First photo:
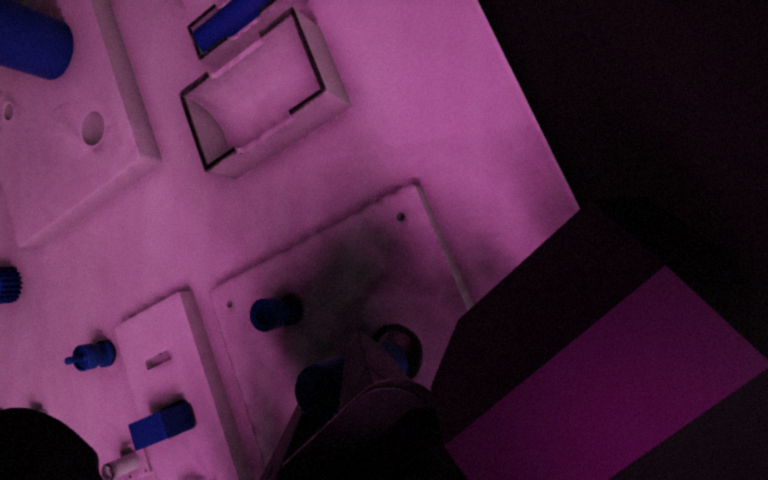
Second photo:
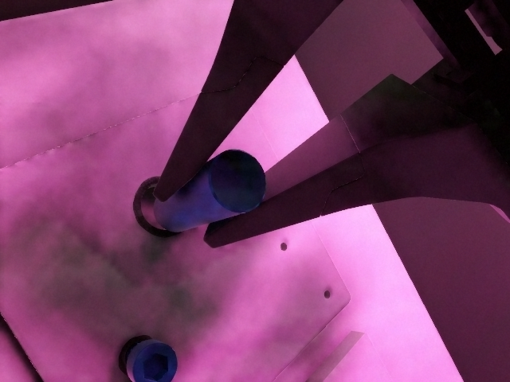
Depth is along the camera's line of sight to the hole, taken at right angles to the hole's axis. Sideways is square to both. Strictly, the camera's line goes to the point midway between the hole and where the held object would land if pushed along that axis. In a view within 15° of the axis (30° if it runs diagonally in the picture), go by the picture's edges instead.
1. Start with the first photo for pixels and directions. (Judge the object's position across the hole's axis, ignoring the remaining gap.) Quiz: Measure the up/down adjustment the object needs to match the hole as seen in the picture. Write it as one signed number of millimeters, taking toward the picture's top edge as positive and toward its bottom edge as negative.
+1.7 mm
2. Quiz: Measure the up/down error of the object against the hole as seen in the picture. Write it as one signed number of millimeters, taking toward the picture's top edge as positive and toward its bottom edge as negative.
-1.7 mm
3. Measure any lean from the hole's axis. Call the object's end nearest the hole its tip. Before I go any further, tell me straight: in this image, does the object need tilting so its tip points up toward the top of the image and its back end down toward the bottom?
Yes
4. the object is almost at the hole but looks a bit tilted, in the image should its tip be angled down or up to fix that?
its tip should be angled up.
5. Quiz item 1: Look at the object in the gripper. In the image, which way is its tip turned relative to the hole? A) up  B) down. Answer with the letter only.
B
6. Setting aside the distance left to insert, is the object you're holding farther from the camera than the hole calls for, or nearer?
Farther
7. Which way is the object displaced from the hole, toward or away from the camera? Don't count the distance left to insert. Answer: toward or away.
away
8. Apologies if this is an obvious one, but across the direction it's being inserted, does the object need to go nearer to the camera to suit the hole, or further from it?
nearer
